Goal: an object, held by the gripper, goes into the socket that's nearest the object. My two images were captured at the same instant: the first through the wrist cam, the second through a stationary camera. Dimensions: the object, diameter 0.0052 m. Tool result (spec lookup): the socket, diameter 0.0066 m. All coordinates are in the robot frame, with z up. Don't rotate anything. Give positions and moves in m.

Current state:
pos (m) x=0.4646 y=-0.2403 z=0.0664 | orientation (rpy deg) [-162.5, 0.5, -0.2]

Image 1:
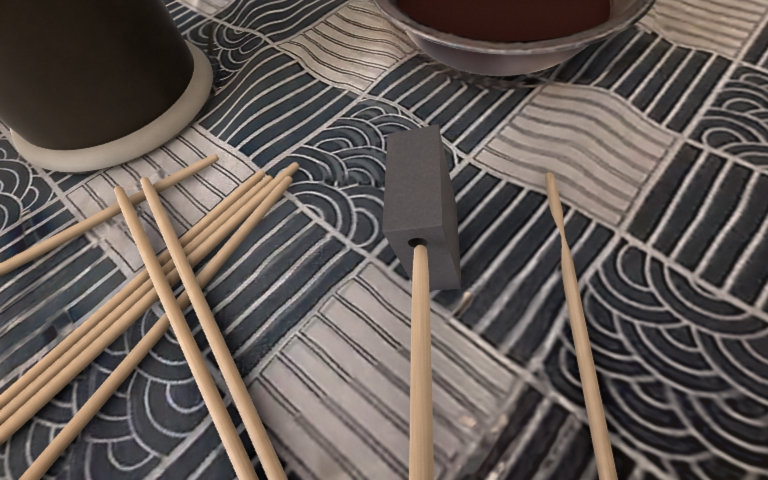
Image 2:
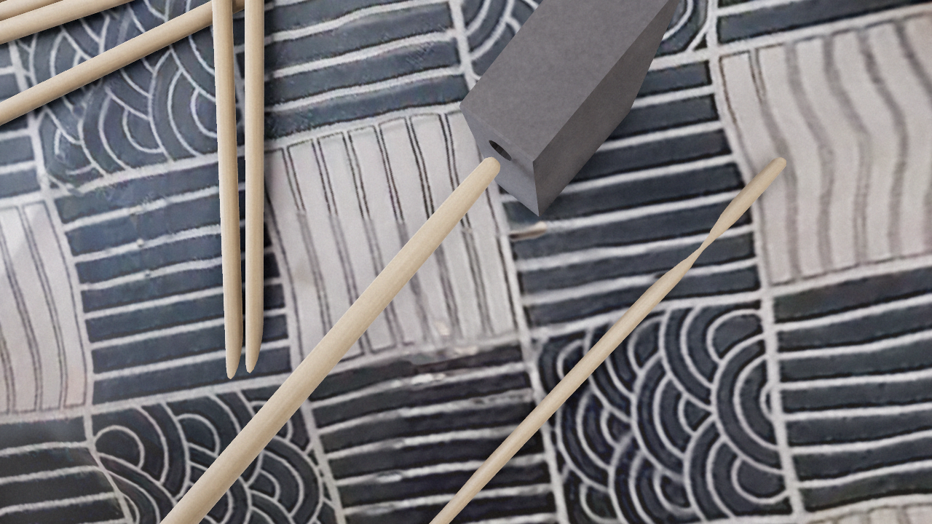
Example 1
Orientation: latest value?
[-162.5, 0.5, -0.2]
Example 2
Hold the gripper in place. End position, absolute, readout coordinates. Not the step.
x=0.4646 y=-0.2403 z=0.0664
